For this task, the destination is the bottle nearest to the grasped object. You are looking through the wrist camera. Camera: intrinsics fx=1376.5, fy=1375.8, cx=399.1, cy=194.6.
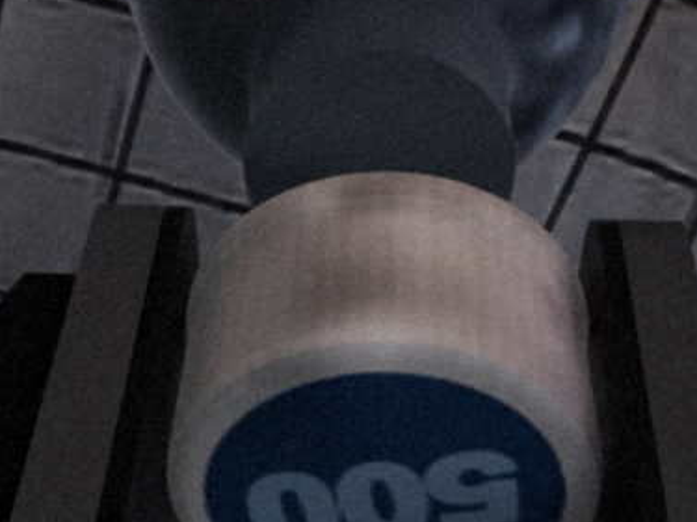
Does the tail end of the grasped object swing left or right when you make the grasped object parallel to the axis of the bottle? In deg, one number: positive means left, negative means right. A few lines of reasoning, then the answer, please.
Leading end at (387, 328)
10 mm back along its center line: (385, 423)
If it were straight, that would be at (387, 416)
The difference has a component of 2.0 px left
At about 13.79 px/mm, that's 2.0 / 13.79 = 0.1 mm
Its tail end leans asin(0.1 / 10) = 1° that way, so its leading end points right
=> -1
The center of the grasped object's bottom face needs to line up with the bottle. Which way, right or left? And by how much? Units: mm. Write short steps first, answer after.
Leading end at (387, 328), bottle at (379, 171)
Gap along the axis ≈ 22.6 mm
Pushed straight on, it lands at (386, 173)
Its miss has a component of 6.5 px right
Scale that way ≈ 10.86 px/mm
Offset = 6.5 / 10.86 = 0.6 mm
=> left, 0.6 mm
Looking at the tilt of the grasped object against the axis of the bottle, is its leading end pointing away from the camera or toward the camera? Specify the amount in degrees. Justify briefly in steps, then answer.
If it were straight, the grasped object would be seen about 39° from end-on
It's seen about 43° from end-on
Its tail end leans 43 - 39 = 4° away from the camera, so its leading end points toward the camera
=> toward, 4°
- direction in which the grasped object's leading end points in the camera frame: [0.00, -0.61, 0.79]
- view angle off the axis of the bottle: 33°
